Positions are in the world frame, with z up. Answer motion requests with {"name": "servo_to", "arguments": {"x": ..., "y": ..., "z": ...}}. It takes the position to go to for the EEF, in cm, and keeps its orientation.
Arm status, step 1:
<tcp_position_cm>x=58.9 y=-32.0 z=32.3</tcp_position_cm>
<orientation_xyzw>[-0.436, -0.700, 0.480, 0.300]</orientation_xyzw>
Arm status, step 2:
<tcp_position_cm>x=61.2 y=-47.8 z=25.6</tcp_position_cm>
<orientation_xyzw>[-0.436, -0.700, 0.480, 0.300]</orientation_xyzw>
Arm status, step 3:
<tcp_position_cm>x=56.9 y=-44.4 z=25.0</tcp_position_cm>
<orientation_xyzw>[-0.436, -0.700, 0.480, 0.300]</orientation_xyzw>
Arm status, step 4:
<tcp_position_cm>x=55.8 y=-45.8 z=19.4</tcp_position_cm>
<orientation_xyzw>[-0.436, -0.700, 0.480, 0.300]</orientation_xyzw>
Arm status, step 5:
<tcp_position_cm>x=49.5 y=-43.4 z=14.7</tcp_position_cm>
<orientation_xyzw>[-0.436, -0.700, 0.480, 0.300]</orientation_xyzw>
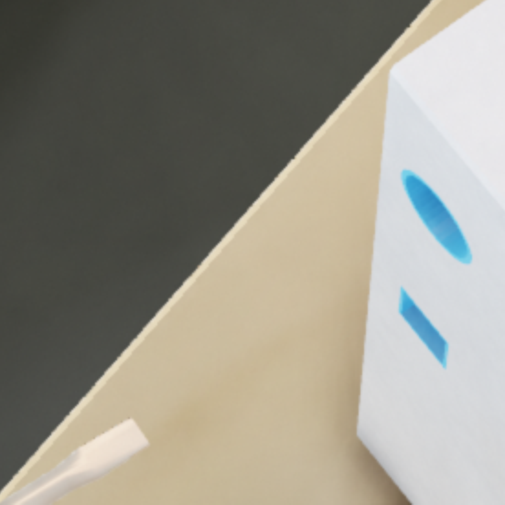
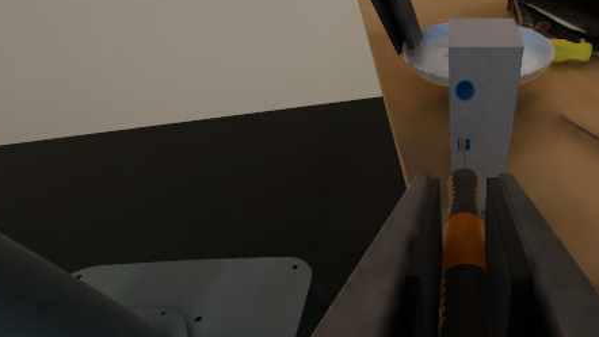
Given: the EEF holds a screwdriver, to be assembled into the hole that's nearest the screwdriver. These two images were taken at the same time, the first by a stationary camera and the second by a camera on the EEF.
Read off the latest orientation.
[-0.436, -0.700, 0.480, 0.300]

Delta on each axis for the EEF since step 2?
x=-11.7 y=4.4 z=-10.9

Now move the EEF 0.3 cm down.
{"name": "servo_to", "arguments": {"x": 49.5, "y": -43.4, "z": 14.4}}
